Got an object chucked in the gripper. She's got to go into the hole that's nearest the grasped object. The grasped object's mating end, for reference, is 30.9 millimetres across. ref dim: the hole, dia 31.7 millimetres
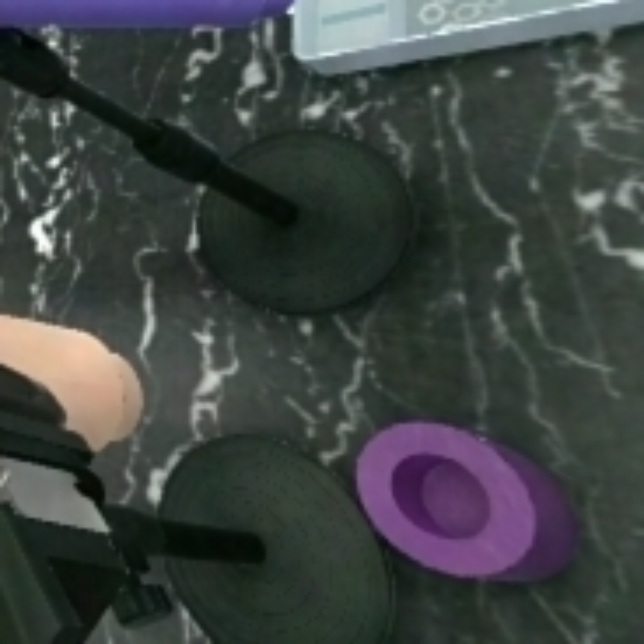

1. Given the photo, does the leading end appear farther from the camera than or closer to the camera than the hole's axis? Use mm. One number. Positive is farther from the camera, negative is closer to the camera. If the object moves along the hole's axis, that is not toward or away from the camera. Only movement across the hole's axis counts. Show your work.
Leading end at [108, 395], hole at [438, 495]
Gap along the axis ≈ 221.8 mm
Pushed straight in, it lands at [437, 483]
Its miss has a component of 0.7 px farther from the camera
Scale that way ≈ 3.25 px/mm
Offset = 0.7 / 3.25 = 0.2 mm
=> 0.2

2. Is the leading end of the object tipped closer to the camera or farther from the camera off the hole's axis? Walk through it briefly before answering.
Leading end at [108, 395]
10 mm back along its center line: [80, 391]
If it were straight, that would be at [85, 389]
The difference has a component of 4.1 px farther from the camera
At about 3.45 px/mm, that's 4.1 / 3.45 = 1.2 mm
Its tail end leans asin(1.2 / 10) = 7° that way, so its leading end points closer to the camera
=> closer

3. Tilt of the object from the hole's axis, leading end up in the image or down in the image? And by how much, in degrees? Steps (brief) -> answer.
Leading end at [108, 395]
10 mm back along its center line: [80, 391]
If it were straight, that would be at [85, 389]
The difference has a component of 3.5 px down in the image
At about 4.05 px/mm, that's 3.5 / 4.05 = 0.9 mm
Its tail end leans asin(0.9 / 10) = 5° that way, so its leading end points up in the image
=> up, 5°
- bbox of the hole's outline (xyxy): [390, 453, 490, 539]
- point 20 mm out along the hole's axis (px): [418, 490]
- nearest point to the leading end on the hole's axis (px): [107, 414]
